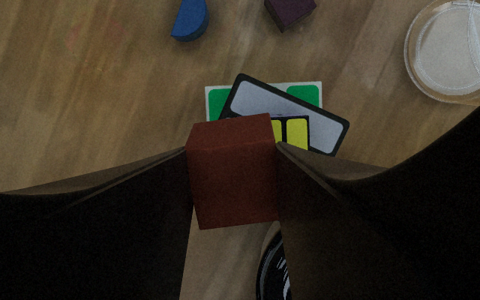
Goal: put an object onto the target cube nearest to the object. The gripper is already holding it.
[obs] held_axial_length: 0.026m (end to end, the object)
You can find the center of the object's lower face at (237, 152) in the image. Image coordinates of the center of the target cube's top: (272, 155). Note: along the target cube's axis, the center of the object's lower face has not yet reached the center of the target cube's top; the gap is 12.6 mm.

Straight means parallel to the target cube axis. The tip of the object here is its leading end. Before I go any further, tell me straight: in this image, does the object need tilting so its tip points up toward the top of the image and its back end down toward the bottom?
No
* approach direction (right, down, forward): [0.02, -0.13, 0.99]
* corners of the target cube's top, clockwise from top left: (232, 119), (309, 115), (311, 190), (236, 194)
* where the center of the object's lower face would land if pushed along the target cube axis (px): (238, 148)
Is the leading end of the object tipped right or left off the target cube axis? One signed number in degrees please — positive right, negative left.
-1
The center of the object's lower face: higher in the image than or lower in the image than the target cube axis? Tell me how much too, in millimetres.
higher, 3 mm
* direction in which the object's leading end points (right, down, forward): [0.01, -0.37, 0.93]
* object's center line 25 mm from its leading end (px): (235, 186)
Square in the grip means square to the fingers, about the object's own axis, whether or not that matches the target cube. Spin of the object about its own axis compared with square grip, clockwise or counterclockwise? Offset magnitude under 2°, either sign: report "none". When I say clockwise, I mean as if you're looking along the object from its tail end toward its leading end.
counterclockwise
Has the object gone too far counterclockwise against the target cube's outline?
Yes
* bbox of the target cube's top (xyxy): [232, 115, 311, 194]
